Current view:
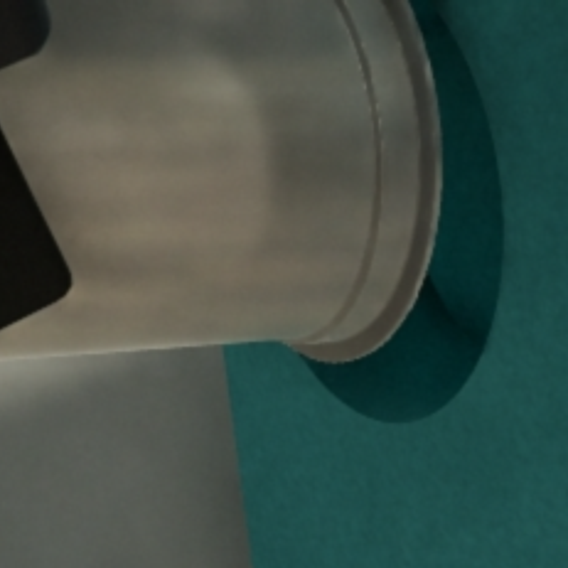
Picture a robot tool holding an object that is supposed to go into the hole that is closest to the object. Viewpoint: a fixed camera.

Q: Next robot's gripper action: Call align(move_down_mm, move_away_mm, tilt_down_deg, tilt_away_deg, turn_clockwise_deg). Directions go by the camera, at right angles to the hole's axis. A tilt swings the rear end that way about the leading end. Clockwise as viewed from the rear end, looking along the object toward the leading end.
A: align(6.8, -1.9, 2, 1, 0)

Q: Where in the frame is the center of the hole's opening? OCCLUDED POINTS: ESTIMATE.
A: (356, 200)

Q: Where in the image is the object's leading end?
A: (309, 146)

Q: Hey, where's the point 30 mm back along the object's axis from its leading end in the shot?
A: (59, 161)

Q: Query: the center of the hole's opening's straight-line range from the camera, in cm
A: 15.4 cm

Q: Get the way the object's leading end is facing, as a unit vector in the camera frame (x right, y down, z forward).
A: [0.78, -0.21, 0.59]

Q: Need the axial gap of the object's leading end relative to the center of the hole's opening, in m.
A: 0.0041 m

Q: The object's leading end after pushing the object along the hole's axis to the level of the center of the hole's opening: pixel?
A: (339, 143)

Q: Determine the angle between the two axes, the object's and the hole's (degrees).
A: 2 degrees
